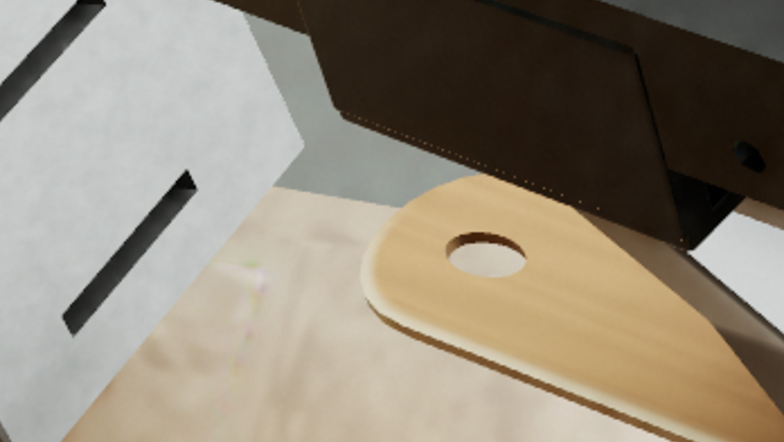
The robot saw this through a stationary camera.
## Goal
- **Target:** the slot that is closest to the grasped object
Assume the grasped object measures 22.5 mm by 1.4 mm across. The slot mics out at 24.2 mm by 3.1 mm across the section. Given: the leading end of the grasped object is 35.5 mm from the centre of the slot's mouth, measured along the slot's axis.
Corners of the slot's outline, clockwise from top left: [187, 167], [198, 190], [72, 338], [60, 316]
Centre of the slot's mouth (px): [130, 251]
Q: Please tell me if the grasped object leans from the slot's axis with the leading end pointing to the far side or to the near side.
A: Far side
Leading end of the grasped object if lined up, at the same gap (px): [398, 275]
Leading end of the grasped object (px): [390, 223]
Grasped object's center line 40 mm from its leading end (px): [702, 340]
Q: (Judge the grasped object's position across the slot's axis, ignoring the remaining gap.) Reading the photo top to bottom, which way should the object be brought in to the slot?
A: Toward the bottom
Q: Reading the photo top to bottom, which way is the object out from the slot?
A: Toward the top
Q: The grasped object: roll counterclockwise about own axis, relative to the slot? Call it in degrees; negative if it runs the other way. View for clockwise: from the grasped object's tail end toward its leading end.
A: 1
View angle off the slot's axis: 48°
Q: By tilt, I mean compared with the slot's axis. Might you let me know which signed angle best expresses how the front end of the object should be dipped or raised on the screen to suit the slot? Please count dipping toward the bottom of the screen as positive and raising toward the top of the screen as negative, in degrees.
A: +12°
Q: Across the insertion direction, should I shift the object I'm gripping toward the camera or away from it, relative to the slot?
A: I should shift it away from the camera.
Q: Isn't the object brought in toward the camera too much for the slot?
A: Yes
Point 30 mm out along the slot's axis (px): [355, 271]
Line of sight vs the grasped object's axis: 50°
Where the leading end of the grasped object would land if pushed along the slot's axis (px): [122, 202]
